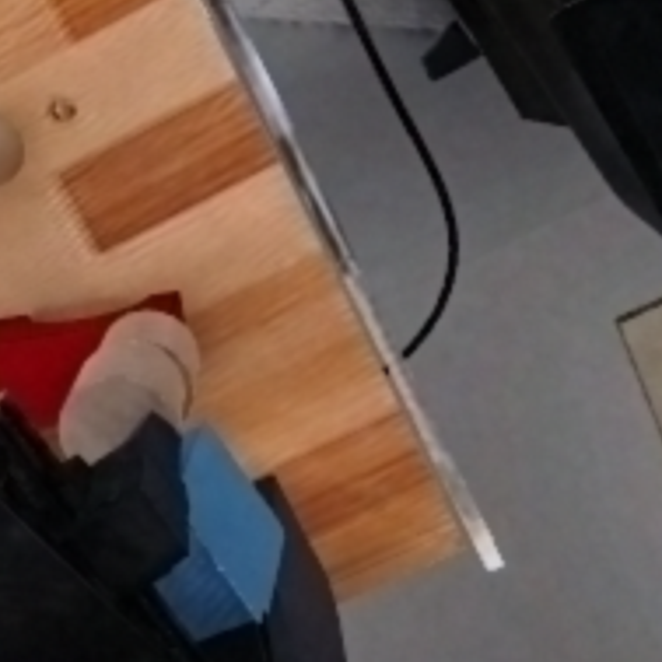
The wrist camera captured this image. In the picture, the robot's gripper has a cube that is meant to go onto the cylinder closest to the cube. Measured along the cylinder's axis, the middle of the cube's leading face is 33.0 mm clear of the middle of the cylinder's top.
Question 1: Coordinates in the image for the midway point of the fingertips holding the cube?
[172, 527]
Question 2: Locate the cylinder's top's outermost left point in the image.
[58, 419]
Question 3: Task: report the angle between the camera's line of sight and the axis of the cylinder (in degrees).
23.5
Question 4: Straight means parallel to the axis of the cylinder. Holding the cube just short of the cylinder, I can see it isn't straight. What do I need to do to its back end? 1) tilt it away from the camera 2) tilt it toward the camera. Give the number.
2
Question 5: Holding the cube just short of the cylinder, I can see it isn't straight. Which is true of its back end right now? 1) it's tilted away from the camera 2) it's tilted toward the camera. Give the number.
1
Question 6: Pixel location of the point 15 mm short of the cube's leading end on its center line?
[171, 546]
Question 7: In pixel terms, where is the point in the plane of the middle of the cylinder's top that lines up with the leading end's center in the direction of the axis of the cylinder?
[196, 439]
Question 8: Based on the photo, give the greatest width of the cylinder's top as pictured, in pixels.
120
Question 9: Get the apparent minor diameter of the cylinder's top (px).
110
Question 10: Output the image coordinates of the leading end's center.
[187, 501]
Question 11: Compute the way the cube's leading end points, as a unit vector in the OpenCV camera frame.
[0.16, -0.41, 0.90]
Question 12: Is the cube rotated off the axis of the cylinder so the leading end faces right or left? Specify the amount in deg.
6.7° right
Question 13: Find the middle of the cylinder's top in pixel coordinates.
[117, 433]
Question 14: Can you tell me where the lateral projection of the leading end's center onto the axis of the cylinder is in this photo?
[96, 494]
